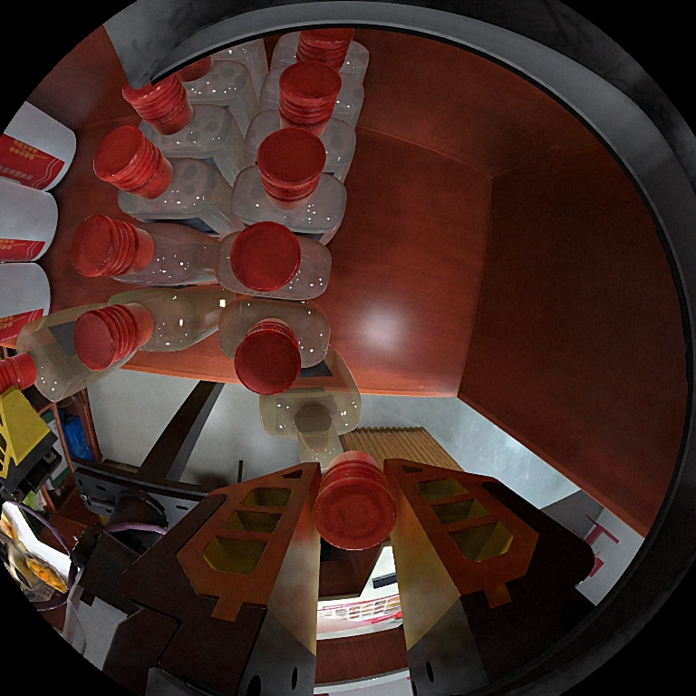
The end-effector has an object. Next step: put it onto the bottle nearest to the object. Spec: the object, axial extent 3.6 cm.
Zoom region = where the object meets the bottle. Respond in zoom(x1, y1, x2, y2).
zoom(240, 400, 420, 580)
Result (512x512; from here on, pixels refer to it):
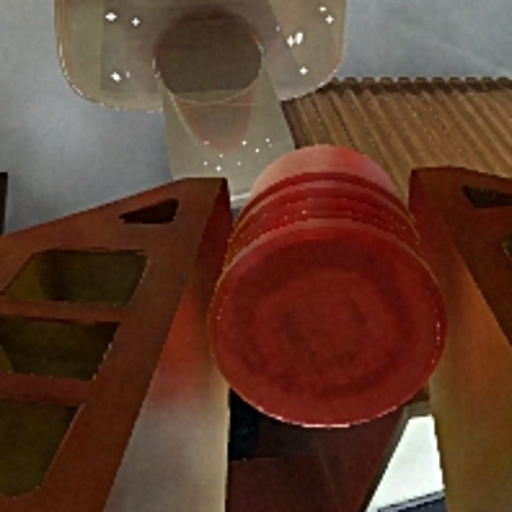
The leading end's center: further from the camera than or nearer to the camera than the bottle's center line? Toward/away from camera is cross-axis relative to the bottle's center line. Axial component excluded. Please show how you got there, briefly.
Leading end at (323, 215), bottle at (232, 159)
Gap along the axis ≈ 12.8 mm
Pushed straight on, it lands at (303, 163)
Its miss has a component of 22.9 px further from the camera
Scale that way ≈ 5.33 px/mm
Offset = 22.9 / 5.33 = 4.3 mm
So: further
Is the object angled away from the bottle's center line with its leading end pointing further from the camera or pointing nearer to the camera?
further
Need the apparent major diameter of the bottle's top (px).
127
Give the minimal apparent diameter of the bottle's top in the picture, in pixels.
100
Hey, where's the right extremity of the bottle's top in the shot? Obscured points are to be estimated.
(294, 141)
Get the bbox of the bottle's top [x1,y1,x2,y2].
[168, 106, 295, 208]
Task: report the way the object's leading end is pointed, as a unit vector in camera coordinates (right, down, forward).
[0.01, 0.12, 0.99]
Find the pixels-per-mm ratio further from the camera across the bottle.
5.5
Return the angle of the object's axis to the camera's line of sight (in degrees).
19
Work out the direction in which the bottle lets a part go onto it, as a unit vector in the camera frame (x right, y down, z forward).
[-0.22, -0.24, 0.95]
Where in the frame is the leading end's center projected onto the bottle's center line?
(246, 213)
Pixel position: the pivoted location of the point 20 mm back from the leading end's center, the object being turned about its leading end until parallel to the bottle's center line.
(363, 318)
